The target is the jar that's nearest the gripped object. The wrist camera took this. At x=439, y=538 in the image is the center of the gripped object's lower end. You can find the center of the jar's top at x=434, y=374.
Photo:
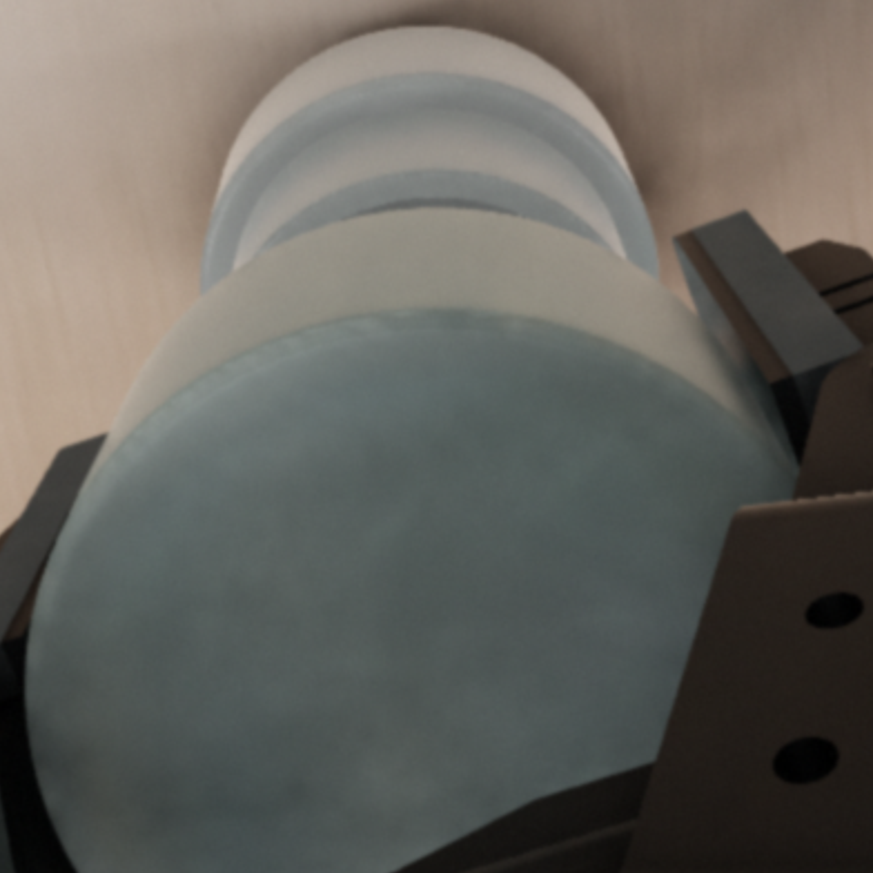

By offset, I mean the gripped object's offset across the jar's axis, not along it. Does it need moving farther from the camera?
Yes.
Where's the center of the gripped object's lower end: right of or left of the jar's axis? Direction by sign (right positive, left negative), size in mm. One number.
0
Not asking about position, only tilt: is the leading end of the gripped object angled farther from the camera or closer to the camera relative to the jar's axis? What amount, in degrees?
7 degrees farther
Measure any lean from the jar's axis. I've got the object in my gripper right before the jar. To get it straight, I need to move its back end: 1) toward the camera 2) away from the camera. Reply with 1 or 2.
2
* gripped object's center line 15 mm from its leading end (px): x=440, y=646
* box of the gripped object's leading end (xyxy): [99, 207, 785, 845]
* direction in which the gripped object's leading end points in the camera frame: [0.03, -0.18, 0.98]
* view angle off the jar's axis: 29 degrees
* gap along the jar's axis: 35 mm
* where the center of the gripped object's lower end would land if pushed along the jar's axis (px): x=427, y=330
